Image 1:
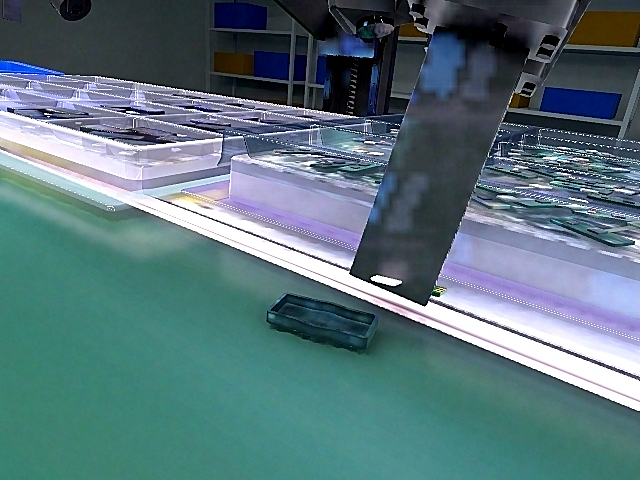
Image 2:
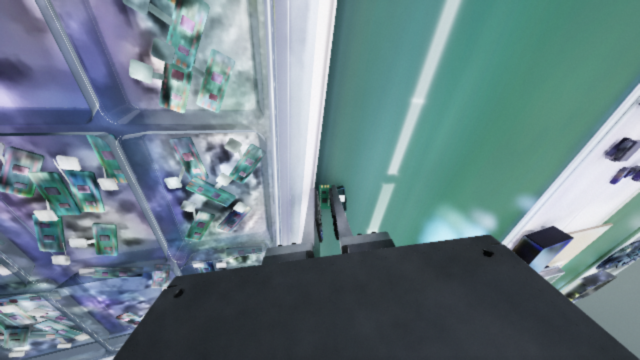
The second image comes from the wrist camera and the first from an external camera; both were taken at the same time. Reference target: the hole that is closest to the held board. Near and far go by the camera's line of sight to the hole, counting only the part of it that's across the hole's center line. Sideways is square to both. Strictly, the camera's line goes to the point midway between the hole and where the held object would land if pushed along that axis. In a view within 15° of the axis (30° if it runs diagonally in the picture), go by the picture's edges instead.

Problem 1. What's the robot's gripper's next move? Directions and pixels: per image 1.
Swing the held board's rear end 2.9° to the left and 13.1° nearer to the camera, pivoting on its leading end. Shift the held board 23 mm to the left and 11 mm nearer to the camera. Then slide it straight in.
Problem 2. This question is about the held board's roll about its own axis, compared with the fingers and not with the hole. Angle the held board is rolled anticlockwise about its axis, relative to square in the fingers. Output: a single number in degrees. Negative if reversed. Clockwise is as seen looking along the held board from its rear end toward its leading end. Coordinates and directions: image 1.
-9.2
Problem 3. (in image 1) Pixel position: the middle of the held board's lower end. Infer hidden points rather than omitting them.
(399, 283)
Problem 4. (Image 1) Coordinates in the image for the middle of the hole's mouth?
(323, 313)
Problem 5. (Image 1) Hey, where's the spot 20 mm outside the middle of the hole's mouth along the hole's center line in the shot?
(329, 255)
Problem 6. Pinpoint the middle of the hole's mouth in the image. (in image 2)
(338, 201)
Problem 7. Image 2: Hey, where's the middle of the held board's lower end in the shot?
(324, 196)
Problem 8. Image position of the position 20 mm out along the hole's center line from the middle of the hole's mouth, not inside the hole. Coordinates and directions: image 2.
(346, 214)
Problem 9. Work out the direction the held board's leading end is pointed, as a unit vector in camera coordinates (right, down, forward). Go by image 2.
[-0.05, -0.58, 0.81]
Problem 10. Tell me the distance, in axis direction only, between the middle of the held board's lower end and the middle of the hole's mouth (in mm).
9 mm
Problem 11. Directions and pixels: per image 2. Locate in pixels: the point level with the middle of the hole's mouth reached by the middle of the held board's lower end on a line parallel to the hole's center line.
(321, 191)
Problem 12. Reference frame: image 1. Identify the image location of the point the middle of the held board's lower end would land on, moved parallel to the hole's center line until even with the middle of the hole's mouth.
(395, 307)
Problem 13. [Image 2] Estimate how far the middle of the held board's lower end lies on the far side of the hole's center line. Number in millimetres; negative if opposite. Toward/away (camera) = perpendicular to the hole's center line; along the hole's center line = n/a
-23
